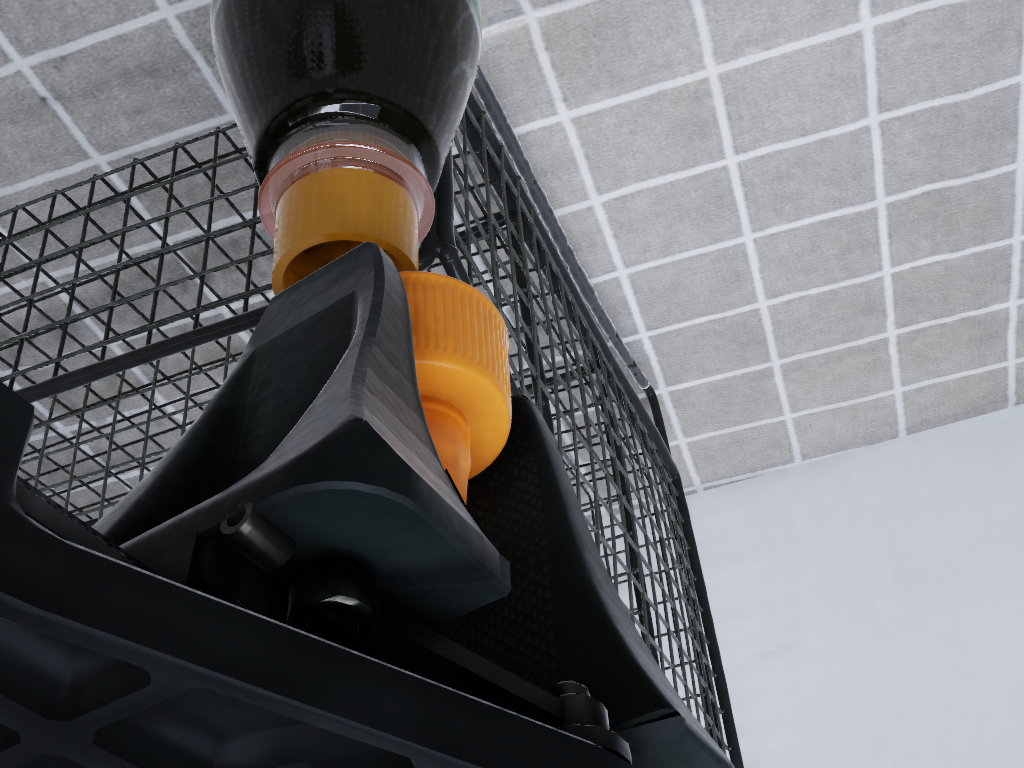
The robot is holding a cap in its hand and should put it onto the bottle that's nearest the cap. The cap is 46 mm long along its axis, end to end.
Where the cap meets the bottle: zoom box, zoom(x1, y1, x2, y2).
zoom(190, 110, 690, 610)
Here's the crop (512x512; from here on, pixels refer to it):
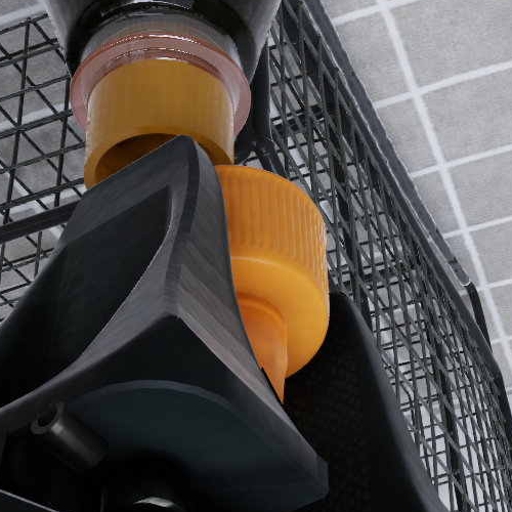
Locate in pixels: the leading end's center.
(227, 242)
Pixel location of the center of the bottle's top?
(160, 179)
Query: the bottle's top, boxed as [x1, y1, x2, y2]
[83, 125, 235, 228]
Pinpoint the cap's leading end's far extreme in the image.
(226, 312)
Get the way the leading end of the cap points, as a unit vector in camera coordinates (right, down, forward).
[-0.10, -0.68, 0.73]
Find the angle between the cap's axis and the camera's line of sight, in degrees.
41
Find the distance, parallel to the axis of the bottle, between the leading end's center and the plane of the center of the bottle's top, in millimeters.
14.5 mm
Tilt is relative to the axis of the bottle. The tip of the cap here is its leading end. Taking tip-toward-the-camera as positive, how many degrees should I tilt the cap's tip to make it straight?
9 degrees
